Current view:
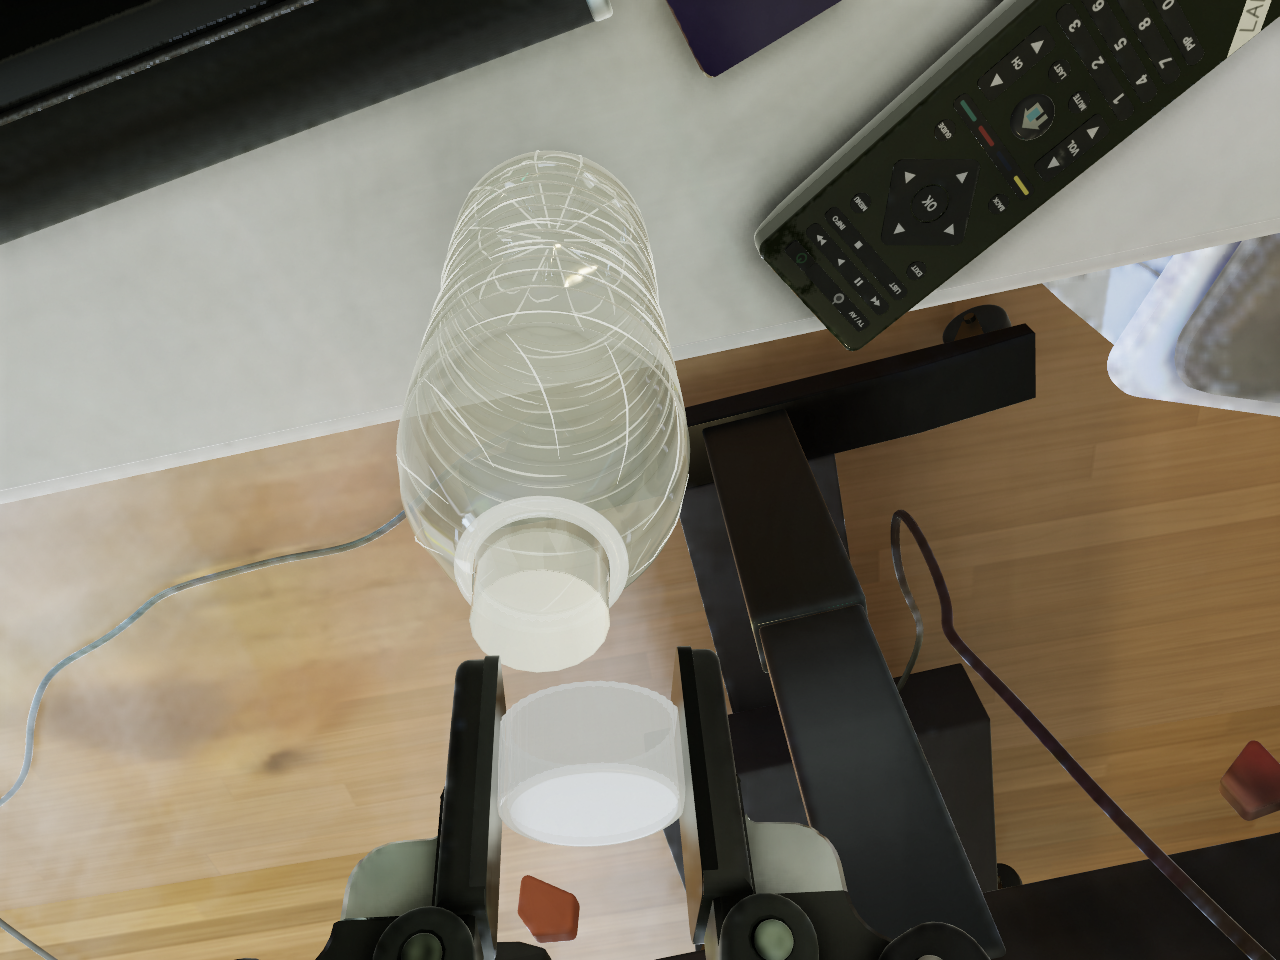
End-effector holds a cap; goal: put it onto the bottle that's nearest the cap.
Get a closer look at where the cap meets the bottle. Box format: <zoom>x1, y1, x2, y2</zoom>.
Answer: <zoom>390, 450, 790, 850</zoom>
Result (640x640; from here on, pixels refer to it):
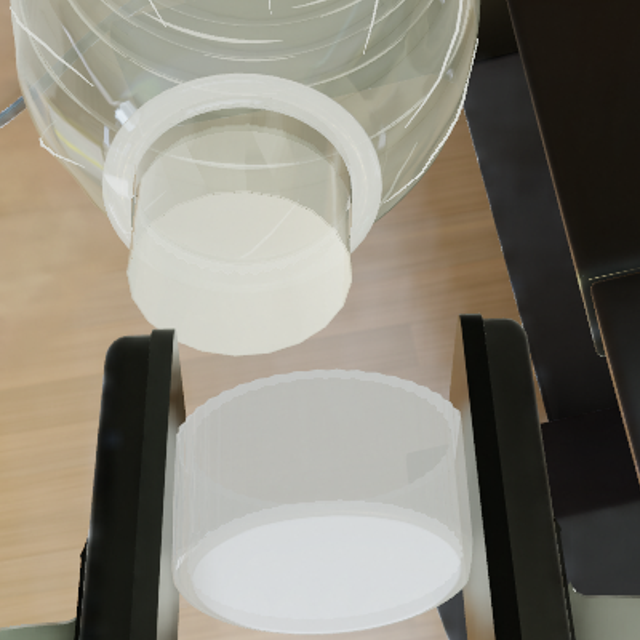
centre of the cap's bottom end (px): (321,445)
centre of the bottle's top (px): (240,277)
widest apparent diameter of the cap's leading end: 296 px
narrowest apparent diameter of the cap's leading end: 143 px
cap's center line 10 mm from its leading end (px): (325,542)
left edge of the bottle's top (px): (126,278)
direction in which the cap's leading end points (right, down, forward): [-0.07, -0.73, 0.68]
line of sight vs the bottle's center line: 43.2°
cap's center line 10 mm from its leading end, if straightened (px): (324,529)
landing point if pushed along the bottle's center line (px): (317,309)

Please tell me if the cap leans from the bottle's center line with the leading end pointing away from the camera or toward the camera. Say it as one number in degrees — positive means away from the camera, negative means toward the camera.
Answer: -12.5

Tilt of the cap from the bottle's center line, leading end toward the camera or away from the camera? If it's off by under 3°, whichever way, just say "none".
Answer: toward

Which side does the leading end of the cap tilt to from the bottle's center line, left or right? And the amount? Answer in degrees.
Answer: left, 0.6°

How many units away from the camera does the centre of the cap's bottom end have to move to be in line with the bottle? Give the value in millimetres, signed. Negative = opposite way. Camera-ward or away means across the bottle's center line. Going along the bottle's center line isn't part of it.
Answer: -5

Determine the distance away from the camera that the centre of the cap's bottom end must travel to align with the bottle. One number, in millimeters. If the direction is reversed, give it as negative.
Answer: -5
